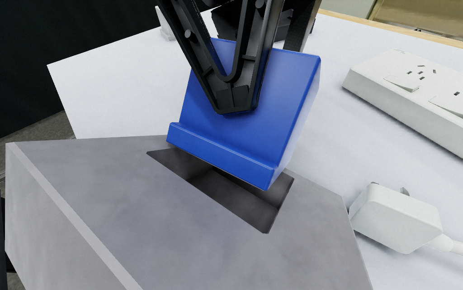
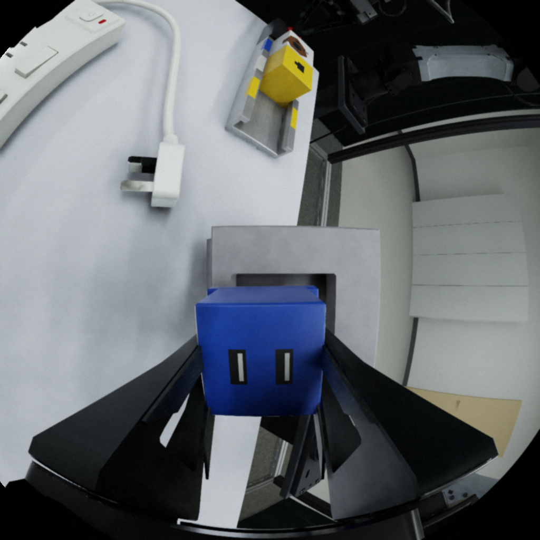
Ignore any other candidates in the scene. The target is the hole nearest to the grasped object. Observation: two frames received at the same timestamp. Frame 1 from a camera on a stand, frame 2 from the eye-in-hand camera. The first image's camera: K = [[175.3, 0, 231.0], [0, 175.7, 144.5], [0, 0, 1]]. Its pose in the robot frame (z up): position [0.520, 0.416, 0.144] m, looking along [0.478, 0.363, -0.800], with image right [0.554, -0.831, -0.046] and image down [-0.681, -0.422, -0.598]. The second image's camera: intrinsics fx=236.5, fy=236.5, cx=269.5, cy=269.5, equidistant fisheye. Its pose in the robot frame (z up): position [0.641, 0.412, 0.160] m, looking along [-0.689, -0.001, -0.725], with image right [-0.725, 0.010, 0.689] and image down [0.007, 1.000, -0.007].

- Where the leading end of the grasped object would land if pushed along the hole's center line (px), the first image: (235, 158)
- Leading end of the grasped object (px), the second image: (263, 329)
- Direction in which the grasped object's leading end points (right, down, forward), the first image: [-0.29, 0.93, 0.24]
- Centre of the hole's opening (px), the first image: (234, 167)
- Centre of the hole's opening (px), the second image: (284, 318)
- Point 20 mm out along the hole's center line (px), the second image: (287, 327)

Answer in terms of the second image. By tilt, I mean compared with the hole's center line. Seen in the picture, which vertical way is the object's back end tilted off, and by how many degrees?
Down, 3°

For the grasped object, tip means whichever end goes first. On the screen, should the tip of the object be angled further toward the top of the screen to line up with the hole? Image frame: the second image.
No
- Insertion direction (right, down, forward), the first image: [-0.34, 0.90, 0.26]
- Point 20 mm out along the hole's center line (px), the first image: (251, 125)
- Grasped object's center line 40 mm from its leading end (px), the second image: (261, 362)

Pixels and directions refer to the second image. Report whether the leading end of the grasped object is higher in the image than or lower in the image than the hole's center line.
Lower
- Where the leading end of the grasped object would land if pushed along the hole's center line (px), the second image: (263, 328)
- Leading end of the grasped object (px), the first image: (237, 154)

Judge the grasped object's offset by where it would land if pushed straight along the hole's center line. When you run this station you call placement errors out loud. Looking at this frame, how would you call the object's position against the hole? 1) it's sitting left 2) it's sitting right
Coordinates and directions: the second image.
1

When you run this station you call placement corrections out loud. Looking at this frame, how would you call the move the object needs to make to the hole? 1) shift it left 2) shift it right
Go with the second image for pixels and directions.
2
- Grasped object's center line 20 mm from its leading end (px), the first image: (250, 115)
